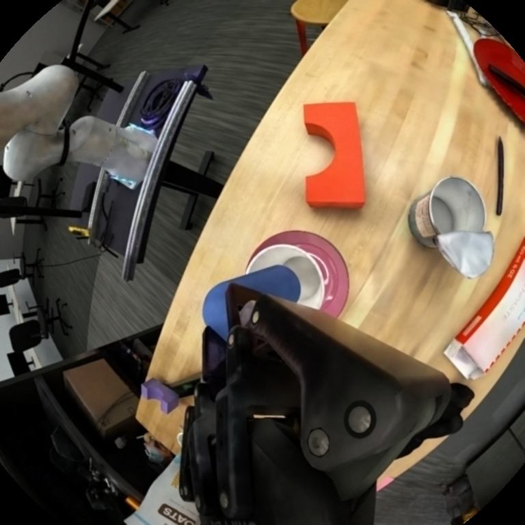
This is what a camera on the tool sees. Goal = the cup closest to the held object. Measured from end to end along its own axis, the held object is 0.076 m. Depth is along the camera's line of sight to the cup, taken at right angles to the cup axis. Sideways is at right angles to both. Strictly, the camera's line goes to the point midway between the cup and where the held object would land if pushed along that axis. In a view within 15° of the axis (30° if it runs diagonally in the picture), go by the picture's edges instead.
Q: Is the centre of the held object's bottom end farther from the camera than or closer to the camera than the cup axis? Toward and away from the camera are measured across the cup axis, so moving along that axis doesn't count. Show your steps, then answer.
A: Leading end at (279, 287), cup at (282, 289)
Gap along the axis ≈ 11.8 mm
Pushed straight in, it lands at (282, 285)
Its miss has a component of 2.3 px closer to the camera
Scale that way ≈ 1.05 px/mm
Offset = 2.3 / 1.05 = 2.2 mm
=> closer

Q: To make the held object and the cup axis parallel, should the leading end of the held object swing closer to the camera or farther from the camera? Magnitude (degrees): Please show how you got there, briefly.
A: Leading end at (279, 287)
20 mm back along its center line: (269, 292)
If it were straight, that would be at (272, 291)
The difference has a component of 3.5 px farther from the camera
At about 1.2 px/mm, that's 3.5 / 1.2 = 2.9 mm
Its tail end leans asin(2.9 / 20) = 8° that way, so its leading end points closer to the camera
=> farther, 8°
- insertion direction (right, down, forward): [0.34, -0.04, 0.94]
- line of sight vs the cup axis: 17°
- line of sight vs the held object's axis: 26°
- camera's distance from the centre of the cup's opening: 20.8 cm
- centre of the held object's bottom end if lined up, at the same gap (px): (278, 291)
